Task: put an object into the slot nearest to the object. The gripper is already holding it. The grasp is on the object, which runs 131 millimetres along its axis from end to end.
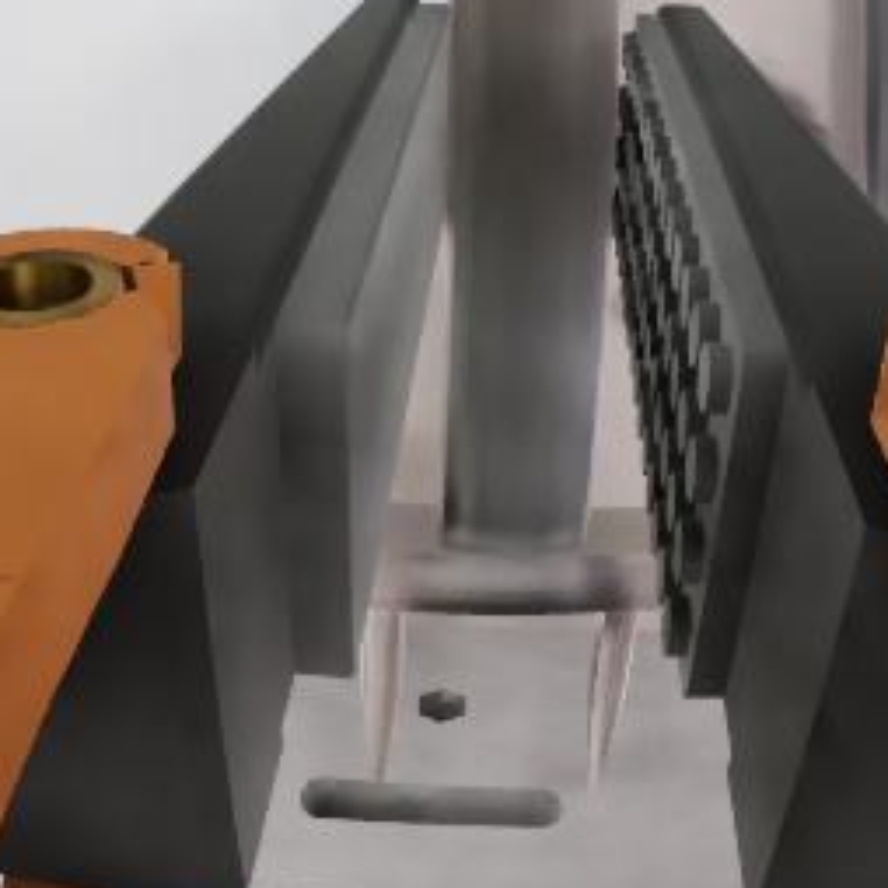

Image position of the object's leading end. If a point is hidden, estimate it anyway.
[485, 785]
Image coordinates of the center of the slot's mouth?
[430, 805]
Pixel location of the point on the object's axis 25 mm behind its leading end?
[495, 601]
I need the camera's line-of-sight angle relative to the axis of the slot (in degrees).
46
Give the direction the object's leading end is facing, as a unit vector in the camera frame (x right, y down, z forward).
[-0.04, 0.98, 0.20]
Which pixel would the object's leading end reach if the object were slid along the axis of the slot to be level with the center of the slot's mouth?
[484, 809]
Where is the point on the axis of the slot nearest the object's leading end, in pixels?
[430, 780]
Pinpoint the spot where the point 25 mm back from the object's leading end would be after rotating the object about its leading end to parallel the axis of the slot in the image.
[491, 610]
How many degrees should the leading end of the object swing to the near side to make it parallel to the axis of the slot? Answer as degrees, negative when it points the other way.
-4
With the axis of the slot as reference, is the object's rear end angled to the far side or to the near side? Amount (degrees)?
4 degrees to the far side
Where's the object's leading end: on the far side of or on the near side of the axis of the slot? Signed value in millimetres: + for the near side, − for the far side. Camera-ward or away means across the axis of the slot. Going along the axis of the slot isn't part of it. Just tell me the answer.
0.6
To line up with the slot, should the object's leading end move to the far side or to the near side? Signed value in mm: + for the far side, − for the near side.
0.6
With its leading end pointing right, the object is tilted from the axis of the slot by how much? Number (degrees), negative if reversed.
-1
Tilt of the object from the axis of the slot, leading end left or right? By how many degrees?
1 degree left
